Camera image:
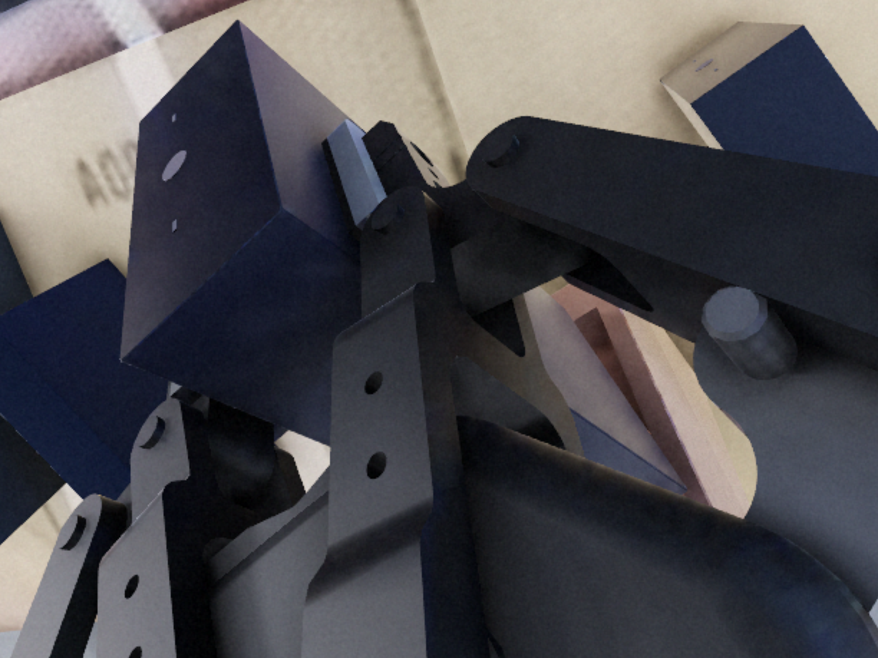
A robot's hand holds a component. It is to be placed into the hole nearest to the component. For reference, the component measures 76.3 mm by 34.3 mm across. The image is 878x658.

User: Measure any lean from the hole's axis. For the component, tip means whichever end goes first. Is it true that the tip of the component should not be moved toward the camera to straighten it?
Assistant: No

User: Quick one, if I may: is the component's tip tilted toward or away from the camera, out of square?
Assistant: Away

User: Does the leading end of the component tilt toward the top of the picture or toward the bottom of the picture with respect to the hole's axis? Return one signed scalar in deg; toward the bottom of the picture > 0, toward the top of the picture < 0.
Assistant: -2

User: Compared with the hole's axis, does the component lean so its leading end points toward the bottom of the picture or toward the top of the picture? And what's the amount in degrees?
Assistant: 2 degrees up

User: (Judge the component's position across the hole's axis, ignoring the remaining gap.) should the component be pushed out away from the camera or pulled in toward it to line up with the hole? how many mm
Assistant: pushed out away from the camera, 2 mm

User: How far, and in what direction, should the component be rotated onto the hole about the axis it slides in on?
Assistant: 9 degrees clockwise

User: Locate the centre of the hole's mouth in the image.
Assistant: [583, 421]

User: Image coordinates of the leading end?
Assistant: [576, 417]

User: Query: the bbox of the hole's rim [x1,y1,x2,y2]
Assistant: [513, 306, 683, 565]

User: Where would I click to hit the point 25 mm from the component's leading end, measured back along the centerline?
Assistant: [539, 391]

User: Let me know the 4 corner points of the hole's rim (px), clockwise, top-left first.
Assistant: [513, 357], [596, 306], [683, 513], [566, 565]

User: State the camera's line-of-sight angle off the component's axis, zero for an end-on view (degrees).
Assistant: 32

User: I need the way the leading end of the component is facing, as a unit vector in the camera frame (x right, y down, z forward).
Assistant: [0.61, 0.49, 0.62]

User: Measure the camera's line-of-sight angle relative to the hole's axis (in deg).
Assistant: 39

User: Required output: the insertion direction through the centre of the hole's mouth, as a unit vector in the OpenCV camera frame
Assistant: [0.66, 0.56, 0.51]

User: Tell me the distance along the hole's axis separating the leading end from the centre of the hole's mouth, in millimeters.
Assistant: 7

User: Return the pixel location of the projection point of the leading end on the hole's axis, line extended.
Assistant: [572, 413]

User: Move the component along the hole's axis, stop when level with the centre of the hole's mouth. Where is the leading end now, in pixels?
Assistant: [587, 425]
